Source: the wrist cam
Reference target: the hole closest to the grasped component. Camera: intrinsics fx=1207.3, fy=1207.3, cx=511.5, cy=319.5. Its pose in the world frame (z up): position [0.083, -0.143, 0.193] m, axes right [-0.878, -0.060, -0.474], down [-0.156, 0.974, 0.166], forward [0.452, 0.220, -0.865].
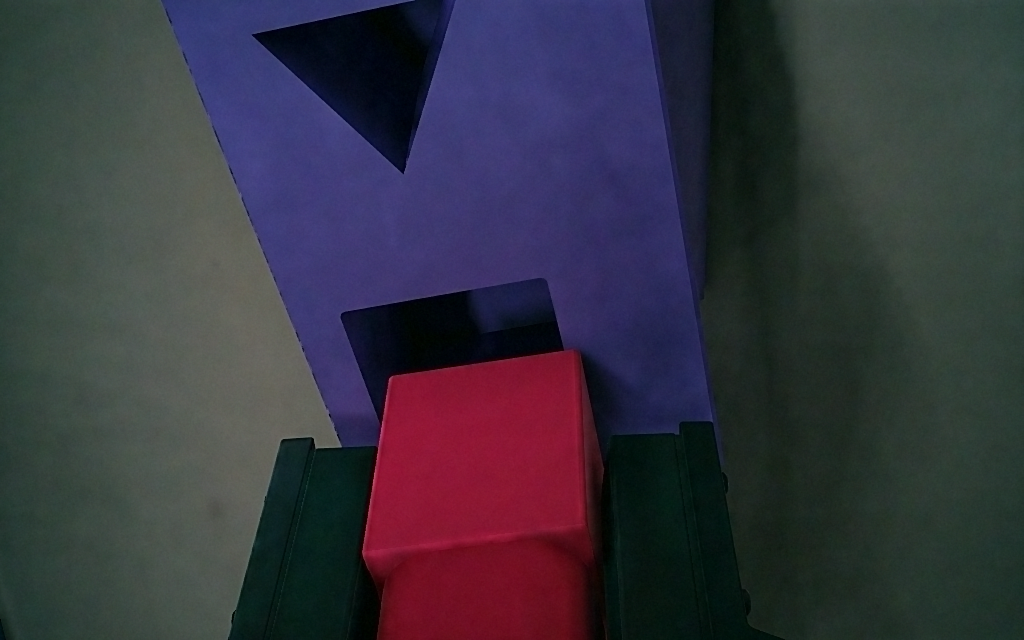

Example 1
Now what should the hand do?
Shift the grasped component 6.3 mm left and 11.5 mm towards the camera. Then guide it straight in.
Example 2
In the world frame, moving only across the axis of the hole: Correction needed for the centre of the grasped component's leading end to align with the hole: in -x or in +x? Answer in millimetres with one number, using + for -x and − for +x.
-3.3
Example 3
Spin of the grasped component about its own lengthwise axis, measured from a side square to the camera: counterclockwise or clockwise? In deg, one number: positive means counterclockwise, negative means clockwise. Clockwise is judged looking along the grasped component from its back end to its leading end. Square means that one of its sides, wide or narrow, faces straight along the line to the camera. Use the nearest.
13
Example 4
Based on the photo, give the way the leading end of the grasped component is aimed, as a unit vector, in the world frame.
[0.44, -0.39, -0.81]
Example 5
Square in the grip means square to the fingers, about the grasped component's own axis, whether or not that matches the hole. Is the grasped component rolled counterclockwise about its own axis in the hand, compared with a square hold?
Yes
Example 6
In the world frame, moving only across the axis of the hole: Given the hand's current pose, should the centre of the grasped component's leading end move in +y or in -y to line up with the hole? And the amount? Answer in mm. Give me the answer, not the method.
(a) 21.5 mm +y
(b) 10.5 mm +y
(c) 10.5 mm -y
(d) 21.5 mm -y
c
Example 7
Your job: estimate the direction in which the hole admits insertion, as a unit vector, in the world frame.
[0.44, -0.39, -0.80]
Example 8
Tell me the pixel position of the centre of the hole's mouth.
(466, 378)
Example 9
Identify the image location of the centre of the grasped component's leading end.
(502, 436)
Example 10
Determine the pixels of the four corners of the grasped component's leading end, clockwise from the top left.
(387, 375), (579, 347), (608, 492), (433, 515)
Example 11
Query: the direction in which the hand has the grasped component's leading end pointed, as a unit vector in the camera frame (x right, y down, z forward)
[0.02, -0.58, 0.81]
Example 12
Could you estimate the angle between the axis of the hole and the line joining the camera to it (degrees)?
39 deg
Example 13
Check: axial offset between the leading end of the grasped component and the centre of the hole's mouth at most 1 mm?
Yes
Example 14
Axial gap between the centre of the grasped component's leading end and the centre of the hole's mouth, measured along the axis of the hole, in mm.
0.5 mm
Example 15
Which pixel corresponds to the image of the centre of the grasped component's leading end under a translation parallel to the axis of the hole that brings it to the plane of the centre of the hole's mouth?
(502, 434)
